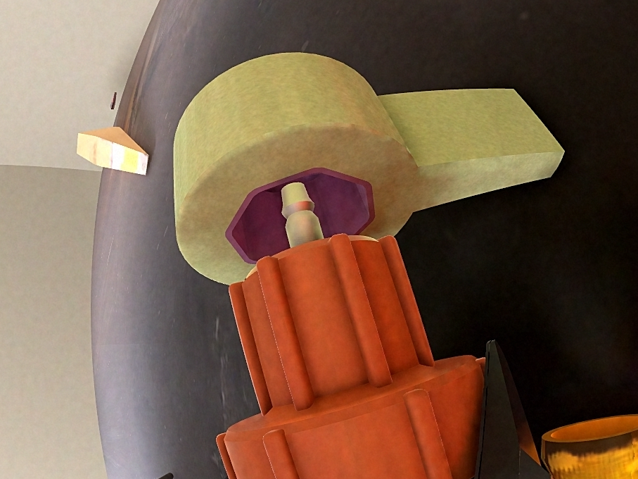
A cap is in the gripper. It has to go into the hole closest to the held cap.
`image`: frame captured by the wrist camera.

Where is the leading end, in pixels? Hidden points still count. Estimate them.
(292, 188)
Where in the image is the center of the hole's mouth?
(303, 224)
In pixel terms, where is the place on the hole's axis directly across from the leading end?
(305, 232)
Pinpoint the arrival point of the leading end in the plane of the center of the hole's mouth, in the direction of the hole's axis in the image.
(290, 180)
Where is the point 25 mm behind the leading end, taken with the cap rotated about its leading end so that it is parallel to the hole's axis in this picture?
(317, 270)
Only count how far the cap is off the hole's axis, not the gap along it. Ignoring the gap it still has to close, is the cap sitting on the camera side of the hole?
Yes
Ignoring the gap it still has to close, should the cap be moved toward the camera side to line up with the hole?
No
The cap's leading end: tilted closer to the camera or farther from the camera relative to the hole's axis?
Closer
